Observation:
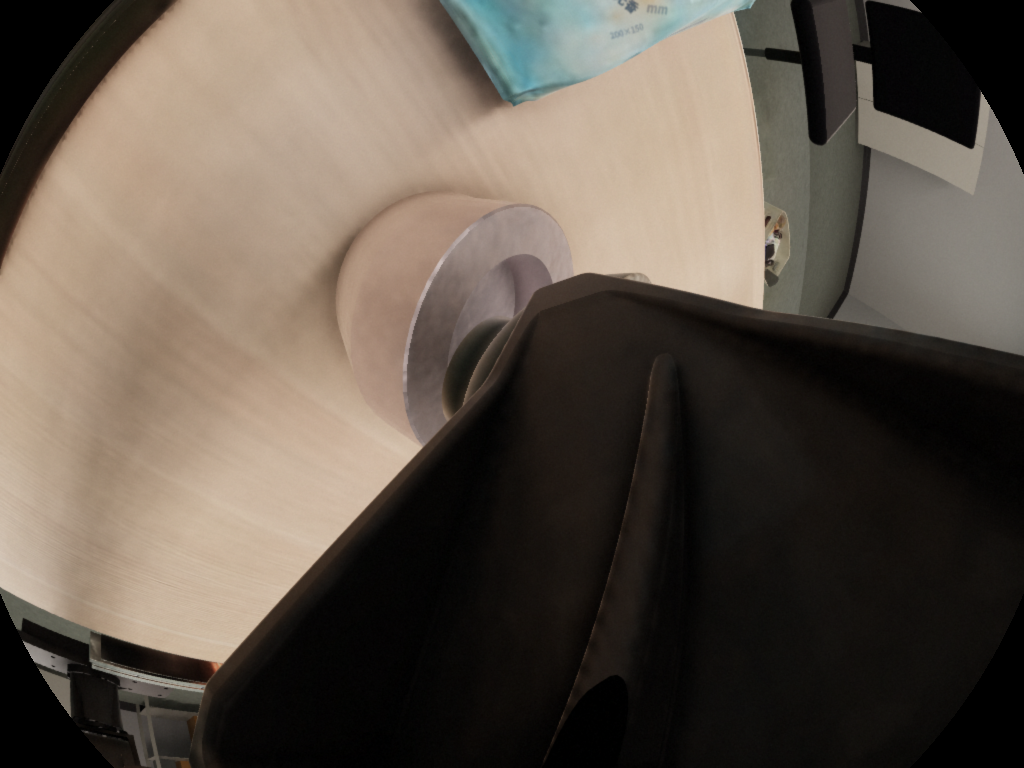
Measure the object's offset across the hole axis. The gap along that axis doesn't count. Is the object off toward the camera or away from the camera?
toward the camera
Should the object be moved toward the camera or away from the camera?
away from the camera
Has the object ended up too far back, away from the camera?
No
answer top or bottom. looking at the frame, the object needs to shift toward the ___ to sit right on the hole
top
